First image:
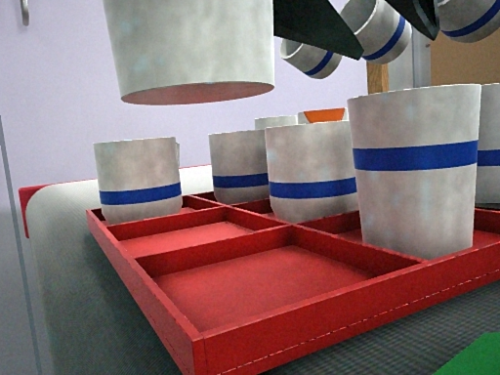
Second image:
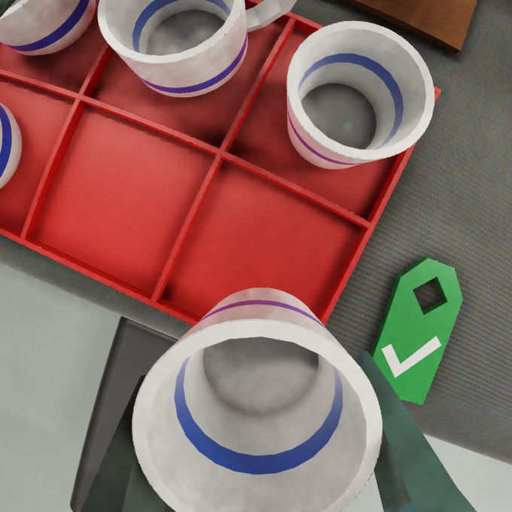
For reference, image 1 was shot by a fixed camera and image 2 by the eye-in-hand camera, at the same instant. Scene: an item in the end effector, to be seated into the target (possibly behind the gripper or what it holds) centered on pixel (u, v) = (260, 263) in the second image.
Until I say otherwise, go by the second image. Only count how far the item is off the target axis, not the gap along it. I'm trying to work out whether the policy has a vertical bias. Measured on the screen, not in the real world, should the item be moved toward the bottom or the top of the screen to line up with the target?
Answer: Top
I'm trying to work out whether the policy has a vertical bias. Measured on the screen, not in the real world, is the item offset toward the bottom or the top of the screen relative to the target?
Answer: Bottom
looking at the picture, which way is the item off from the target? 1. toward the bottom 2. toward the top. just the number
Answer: 1
